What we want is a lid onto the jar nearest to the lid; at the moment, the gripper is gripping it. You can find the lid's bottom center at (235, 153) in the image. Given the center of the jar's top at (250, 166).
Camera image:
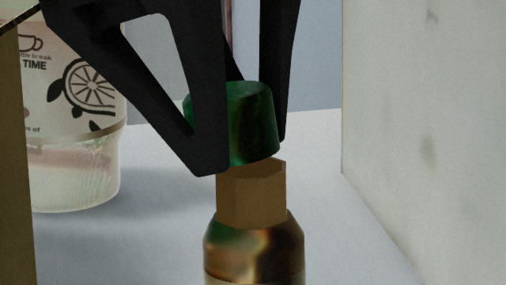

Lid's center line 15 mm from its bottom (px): (229, 112)
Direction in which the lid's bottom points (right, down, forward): [0.14, 0.95, 0.27]
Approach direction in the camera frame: [0.03, 0.95, 0.32]
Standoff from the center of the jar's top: 6 mm
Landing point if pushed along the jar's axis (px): (236, 169)
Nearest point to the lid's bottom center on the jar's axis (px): (250, 150)

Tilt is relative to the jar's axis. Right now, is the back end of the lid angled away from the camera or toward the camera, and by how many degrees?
Away from the camera, 3 degrees

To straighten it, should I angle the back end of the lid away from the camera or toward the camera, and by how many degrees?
Toward the camera, 3 degrees

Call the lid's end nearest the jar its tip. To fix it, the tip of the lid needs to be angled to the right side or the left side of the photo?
It needs to be angled to the left side.

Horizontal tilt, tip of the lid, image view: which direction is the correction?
Left

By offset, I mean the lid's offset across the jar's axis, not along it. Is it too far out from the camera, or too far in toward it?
Too far in toward the camera, 3 mm.
